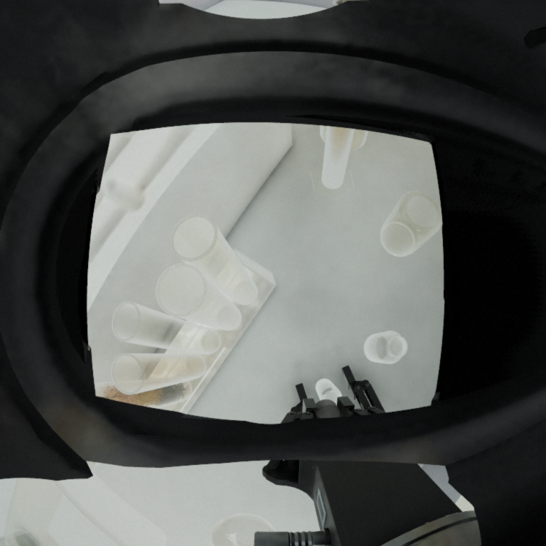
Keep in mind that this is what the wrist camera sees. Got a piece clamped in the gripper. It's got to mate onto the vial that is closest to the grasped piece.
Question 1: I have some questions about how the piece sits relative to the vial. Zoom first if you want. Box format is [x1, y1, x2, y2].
[270, 360, 370, 460]
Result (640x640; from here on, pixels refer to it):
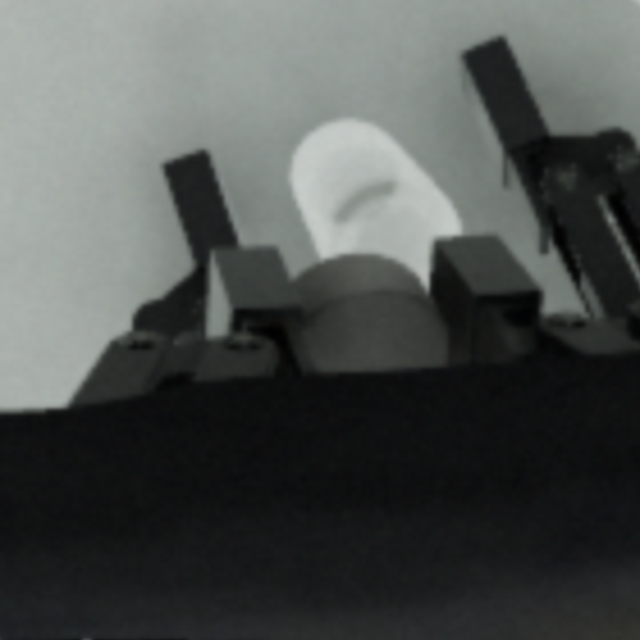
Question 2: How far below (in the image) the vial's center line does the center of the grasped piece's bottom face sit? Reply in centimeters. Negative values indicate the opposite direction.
+0.24
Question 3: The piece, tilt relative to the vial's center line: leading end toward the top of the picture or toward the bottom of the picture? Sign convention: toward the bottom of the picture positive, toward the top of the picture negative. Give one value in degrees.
-13
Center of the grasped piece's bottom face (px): [348, 324]
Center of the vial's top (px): [402, 259]
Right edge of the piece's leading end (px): [431, 316]
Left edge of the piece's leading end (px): [264, 330]
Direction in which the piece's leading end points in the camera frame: [-0.01, 0.05, 1.00]
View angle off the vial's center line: 14°
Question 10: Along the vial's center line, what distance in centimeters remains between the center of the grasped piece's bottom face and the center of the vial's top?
Can't tell exactly when looking along the axis: probably 2.40 to 4.90 cm. A side view would settle it.
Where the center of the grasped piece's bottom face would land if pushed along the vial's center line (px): [329, 278]
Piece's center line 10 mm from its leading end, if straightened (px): [356, 343]
